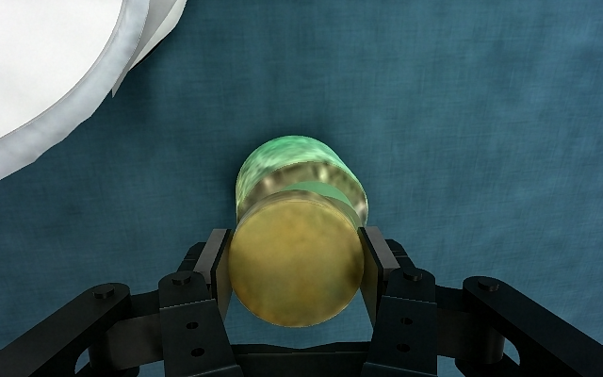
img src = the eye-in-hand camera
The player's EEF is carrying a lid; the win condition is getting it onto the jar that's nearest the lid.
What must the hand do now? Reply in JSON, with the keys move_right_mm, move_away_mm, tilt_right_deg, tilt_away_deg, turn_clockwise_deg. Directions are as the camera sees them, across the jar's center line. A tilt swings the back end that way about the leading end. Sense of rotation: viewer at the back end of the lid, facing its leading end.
{"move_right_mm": 7.3, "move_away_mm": 5.6, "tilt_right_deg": 5, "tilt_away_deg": 15, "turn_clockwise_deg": 0}
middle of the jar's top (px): (312,242)
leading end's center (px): (295,250)
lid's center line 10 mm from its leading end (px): (295,261)
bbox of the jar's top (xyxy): [260, 195, 363, 285]
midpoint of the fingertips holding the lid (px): (295,256)
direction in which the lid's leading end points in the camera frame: [-0.02, -0.24, 0.97]
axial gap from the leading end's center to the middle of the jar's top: 9.0 mm
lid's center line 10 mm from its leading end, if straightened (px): (300,266)
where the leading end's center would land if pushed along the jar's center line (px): (291,237)
